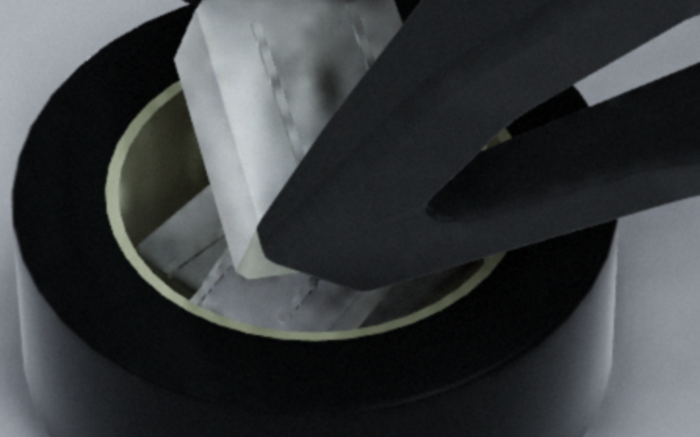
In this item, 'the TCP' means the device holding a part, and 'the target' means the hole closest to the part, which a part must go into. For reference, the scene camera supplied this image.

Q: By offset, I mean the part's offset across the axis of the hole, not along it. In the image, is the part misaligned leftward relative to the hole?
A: Yes

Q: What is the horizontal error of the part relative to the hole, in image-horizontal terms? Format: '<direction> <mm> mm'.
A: left 1.6 mm

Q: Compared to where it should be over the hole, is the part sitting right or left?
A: left

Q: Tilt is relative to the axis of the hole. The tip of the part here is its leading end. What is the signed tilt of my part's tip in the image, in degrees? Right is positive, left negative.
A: -17.2°

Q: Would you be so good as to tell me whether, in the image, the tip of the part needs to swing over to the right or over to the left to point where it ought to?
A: It needs to swing 17.2° over to the right.

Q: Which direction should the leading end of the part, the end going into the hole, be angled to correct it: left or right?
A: right

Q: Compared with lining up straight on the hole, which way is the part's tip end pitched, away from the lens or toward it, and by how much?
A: Away from the lens, 7.4°

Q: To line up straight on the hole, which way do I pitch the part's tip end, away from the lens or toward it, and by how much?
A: Toward the lens, 7.4°

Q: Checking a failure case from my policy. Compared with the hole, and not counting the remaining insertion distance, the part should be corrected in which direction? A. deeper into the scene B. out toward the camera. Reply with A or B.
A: A

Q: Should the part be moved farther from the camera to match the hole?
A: Yes

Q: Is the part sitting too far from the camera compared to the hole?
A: No
